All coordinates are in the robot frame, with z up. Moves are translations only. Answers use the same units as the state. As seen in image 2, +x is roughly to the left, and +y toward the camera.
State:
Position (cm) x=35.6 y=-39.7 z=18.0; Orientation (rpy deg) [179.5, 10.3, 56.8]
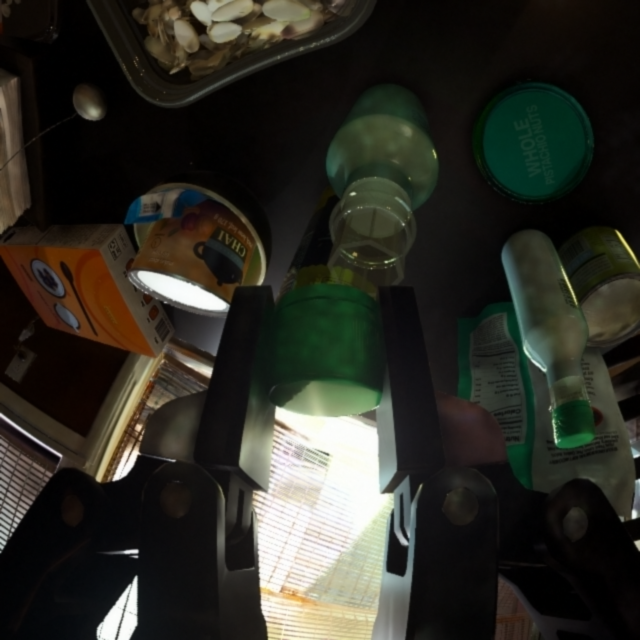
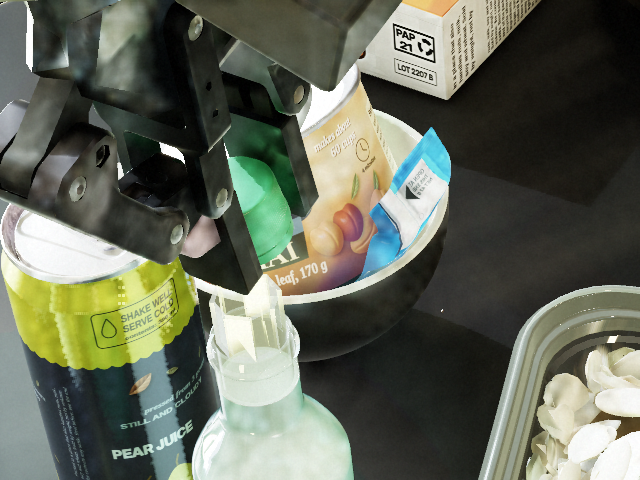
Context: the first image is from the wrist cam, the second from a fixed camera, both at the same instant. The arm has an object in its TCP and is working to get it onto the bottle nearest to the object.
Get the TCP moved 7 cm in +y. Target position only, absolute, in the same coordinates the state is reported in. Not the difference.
x=35.6 y=-32.7 z=18.0

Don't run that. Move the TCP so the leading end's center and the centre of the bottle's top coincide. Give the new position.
x=36.0 y=-39.2 z=16.3
